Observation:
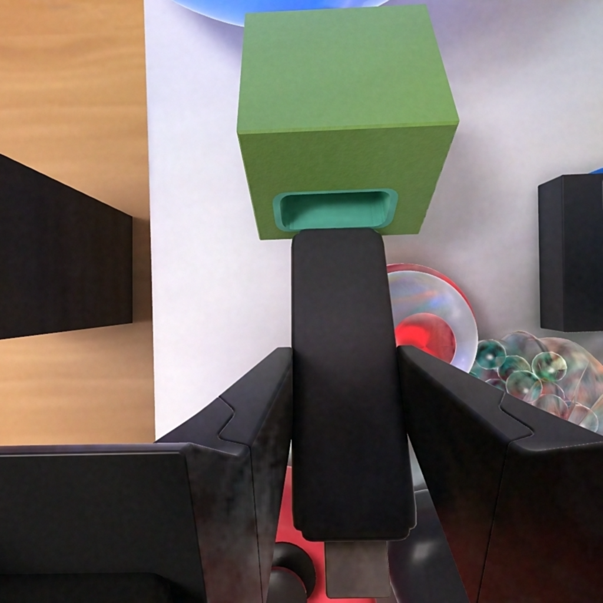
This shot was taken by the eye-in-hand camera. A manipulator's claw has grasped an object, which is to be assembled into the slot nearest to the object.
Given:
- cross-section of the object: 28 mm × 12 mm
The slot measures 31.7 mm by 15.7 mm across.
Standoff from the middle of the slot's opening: 2 mm
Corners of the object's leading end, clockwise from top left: (298, 225), (376, 224), (371, 244), (298, 246)

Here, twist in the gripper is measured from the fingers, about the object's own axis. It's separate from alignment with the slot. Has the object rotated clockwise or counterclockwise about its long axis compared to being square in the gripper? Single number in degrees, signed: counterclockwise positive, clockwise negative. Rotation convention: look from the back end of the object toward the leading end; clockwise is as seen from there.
0
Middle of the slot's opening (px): (334, 211)
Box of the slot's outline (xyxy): [278, 190, 392, 229]
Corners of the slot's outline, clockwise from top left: (278, 195), (392, 190), (384, 225), (282, 229)
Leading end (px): (335, 235)
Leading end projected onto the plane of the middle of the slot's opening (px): (335, 231)
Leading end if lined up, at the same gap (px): (334, 215)
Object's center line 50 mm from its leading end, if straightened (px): (347, 393)

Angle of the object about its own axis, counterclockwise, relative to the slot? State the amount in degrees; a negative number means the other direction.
-1
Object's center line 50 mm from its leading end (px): (345, 394)

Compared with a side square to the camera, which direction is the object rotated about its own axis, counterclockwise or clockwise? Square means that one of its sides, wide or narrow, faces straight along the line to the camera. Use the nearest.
Clockwise

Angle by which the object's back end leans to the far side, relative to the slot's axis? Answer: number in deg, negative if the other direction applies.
1

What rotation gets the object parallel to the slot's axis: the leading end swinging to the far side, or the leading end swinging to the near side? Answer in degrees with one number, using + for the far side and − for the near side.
1

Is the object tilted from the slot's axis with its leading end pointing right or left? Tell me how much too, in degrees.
Right, 1°

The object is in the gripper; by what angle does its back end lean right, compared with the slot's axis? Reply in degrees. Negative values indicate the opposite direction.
-1

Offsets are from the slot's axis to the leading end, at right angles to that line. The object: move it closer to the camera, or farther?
Closer

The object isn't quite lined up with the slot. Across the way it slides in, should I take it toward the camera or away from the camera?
toward
